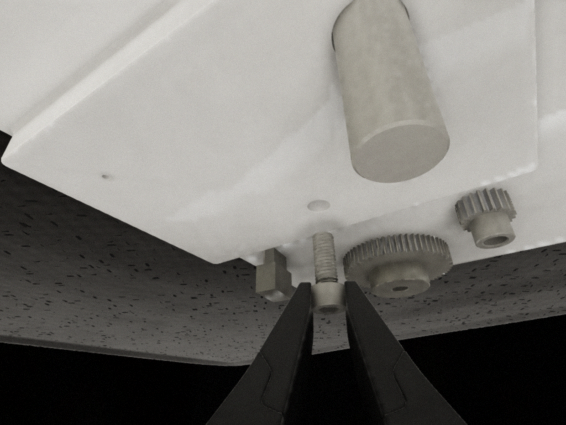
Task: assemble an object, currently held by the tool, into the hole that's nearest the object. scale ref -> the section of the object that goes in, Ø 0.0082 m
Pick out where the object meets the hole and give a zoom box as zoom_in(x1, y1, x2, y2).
zoom_in(250, 170, 410, 330)
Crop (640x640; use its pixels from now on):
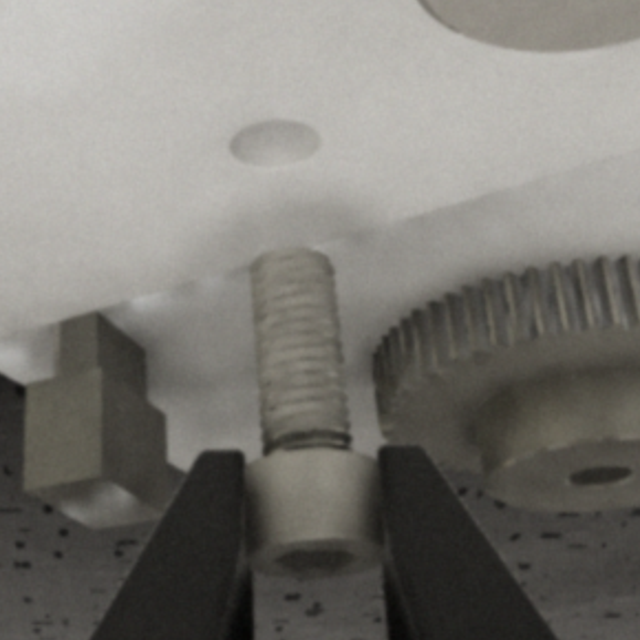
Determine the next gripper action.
Move the object 1 mm to the left and 2 mm nearer to the camera. Then push it straight in.
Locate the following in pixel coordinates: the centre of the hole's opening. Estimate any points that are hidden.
[275, 146]
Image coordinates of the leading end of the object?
[291, 266]
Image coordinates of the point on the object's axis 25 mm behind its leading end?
[313, 522]
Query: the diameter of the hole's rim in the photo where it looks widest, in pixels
90 px
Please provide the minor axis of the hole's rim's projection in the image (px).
47 px
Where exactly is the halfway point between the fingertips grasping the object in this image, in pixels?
[323, 467]
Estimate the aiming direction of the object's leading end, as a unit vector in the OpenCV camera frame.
[-0.02, -0.86, 0.51]
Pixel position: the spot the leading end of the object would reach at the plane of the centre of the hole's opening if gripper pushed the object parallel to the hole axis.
[282, 155]
